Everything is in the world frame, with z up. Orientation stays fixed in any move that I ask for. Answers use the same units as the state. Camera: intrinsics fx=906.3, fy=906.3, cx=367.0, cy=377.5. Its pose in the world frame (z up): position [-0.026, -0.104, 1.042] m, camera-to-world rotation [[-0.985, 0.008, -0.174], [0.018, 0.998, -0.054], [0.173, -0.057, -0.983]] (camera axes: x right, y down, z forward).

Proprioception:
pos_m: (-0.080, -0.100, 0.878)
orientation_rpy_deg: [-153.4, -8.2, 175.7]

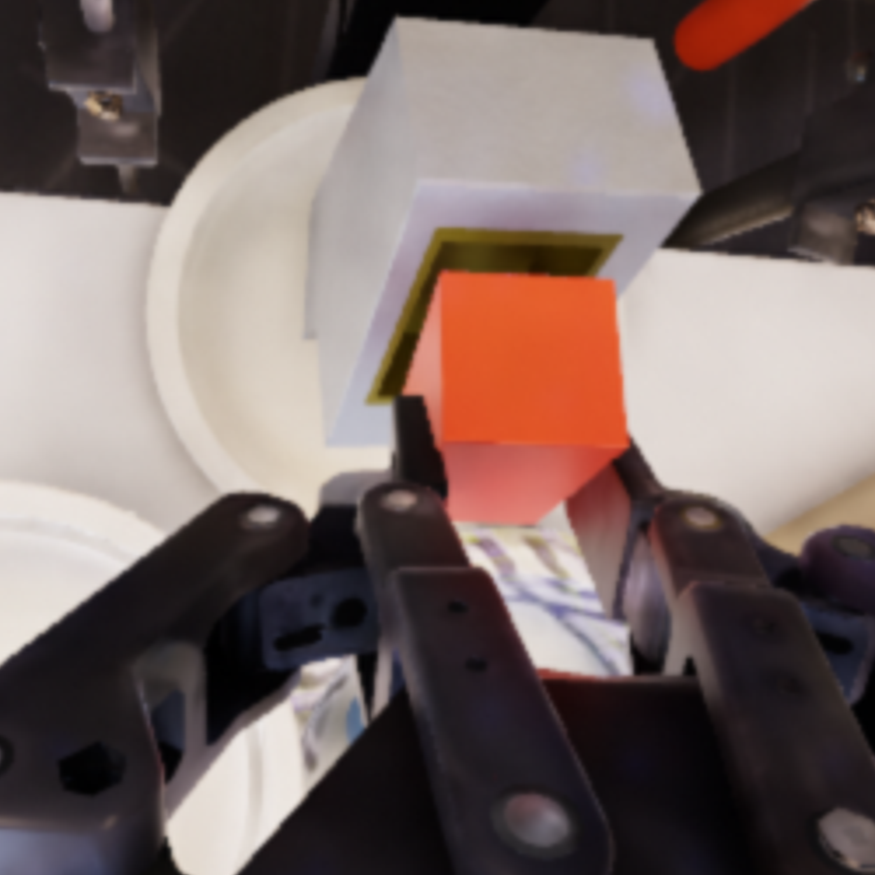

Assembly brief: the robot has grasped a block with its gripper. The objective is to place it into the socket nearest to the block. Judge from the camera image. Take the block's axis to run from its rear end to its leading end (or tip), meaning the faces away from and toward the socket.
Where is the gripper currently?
(-0.080, -0.100, 0.878)

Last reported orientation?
[-153.4, -8.2, 175.7]
